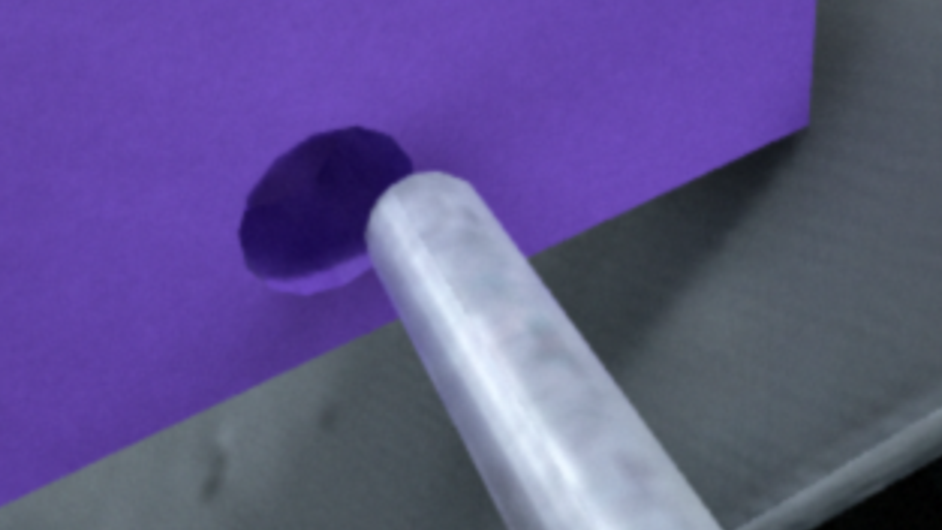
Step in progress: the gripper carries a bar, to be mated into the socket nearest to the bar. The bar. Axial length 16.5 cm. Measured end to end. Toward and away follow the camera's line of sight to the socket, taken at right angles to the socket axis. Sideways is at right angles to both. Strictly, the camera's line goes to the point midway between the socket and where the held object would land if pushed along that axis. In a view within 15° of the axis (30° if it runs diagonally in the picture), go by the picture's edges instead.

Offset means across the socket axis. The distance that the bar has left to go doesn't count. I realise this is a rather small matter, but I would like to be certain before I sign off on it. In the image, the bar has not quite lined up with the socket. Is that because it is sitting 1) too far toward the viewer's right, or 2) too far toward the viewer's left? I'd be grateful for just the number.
1

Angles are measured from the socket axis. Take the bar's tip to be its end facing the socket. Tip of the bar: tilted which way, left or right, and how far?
8.1° to the right

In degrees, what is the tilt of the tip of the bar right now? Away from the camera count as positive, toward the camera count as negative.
+9.0°

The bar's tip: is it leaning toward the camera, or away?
away
